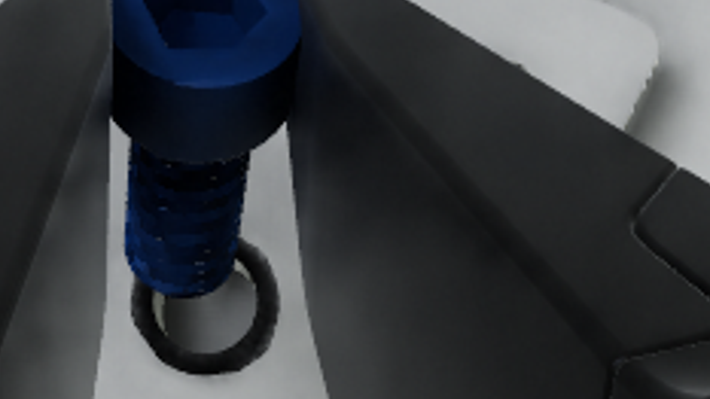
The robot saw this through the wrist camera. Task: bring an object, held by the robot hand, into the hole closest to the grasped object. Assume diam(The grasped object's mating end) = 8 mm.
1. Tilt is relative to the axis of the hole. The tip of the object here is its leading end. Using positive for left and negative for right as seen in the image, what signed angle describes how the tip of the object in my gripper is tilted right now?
8°
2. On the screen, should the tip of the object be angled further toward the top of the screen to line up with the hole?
Yes
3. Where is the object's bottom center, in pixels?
(179, 252)
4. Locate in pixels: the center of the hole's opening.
(204, 300)
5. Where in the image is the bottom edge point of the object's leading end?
(182, 301)
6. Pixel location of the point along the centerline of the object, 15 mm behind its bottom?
(191, 130)
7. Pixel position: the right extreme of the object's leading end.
(235, 255)
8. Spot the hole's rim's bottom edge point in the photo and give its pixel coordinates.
(206, 354)
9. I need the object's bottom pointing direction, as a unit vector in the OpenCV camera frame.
[0.00, 0.68, 0.73]
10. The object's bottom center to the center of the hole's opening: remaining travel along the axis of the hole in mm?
Can't tell exactly when looking along the axis: roughly 12 to 29 mm. A side view would help.
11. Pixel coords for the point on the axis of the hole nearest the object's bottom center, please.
(182, 256)
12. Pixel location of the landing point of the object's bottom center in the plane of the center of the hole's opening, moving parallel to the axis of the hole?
(202, 296)
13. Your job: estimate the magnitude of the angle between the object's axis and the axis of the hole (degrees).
24
